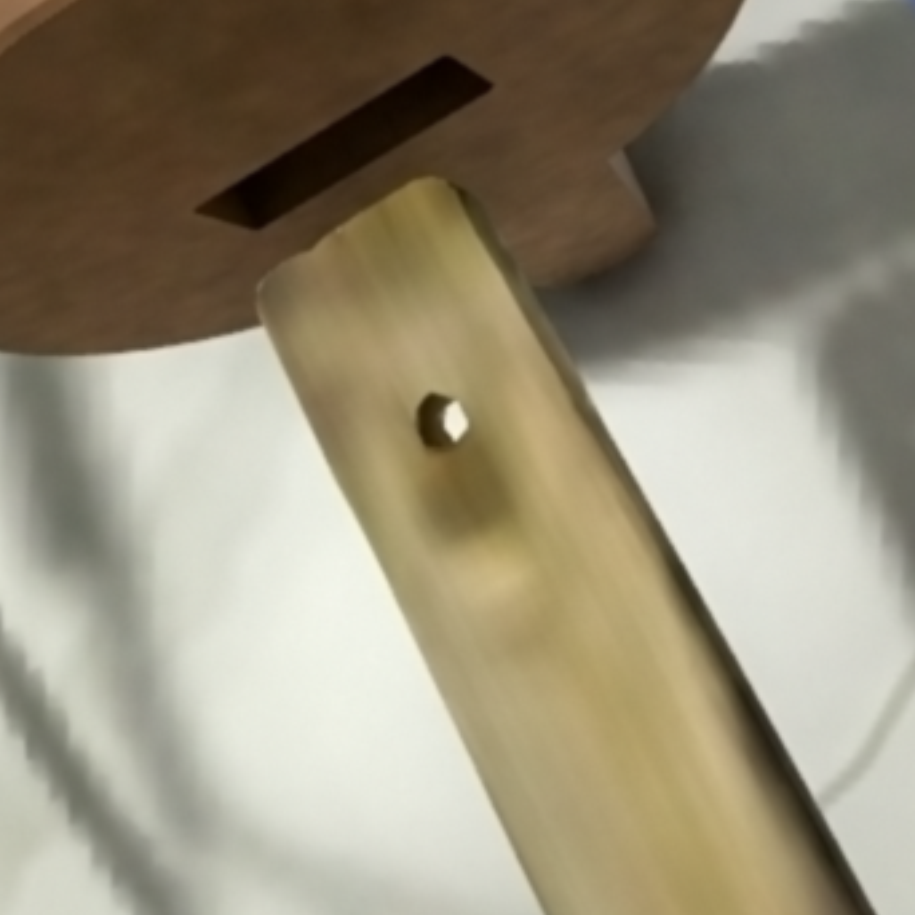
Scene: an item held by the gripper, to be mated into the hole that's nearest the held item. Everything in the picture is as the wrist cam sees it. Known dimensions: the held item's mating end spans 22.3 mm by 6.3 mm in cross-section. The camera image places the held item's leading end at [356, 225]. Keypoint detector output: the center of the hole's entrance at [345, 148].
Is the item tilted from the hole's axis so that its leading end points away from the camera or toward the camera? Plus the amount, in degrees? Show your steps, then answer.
If it were straight, the item would be seen about 70° from end-on
It's seen about 72° from end-on
Its back end leans 72 - 70 = 2° away from the camera, so its leading end points toward the camera
So: 2° toward
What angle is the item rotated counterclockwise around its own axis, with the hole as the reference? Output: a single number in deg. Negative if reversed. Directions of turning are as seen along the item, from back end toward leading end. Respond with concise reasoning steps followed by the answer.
Across its leading end, its midline runs from [265, 278] to [450, 170]
Matched to the hole, that would run from [265, 278] to [450, 170]
So it's rolled about 0°
So: 0
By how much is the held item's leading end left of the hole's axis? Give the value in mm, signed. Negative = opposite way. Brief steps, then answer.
Leading end at [356, 225], hole at [345, 148]
Gap along the axis ≈ 6.5 mm
Pushed straight in, it lands at [325, 158]
Its miss has a component of 23.0 px left
Scale that way ≈ 11.42 px/mm
Offset = 23.0 / 11.42 = 2.0 mm
So: 2.0
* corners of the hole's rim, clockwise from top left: [189, 211], [446, 53], [497, 86], [257, 231]
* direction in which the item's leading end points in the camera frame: [-0.42, -0.91, -0.02]
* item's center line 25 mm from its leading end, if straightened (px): [475, 483]
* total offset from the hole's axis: 2.0 mm
